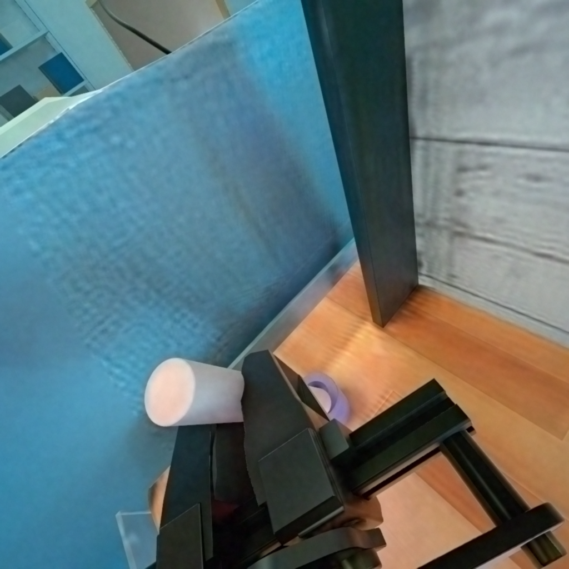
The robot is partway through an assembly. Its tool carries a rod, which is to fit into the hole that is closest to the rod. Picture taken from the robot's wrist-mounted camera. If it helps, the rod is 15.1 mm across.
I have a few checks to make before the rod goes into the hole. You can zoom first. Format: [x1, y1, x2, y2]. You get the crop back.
[270, 350, 370, 450]
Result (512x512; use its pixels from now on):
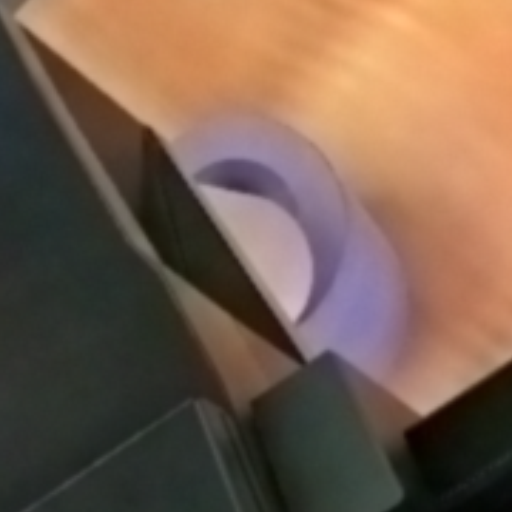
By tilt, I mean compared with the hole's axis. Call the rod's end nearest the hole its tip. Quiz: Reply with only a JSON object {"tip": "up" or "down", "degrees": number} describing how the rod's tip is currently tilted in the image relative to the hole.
{"tip": "up", "degrees": 14.1}
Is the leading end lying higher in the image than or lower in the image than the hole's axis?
lower
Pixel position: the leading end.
(246, 267)
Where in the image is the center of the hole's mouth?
(232, 228)
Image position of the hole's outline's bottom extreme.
(236, 302)
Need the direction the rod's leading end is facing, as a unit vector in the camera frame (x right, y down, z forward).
[0.40, 0.36, 0.84]
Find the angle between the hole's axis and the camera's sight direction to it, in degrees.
24.0
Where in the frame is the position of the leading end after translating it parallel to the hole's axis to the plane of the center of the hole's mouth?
(257, 278)
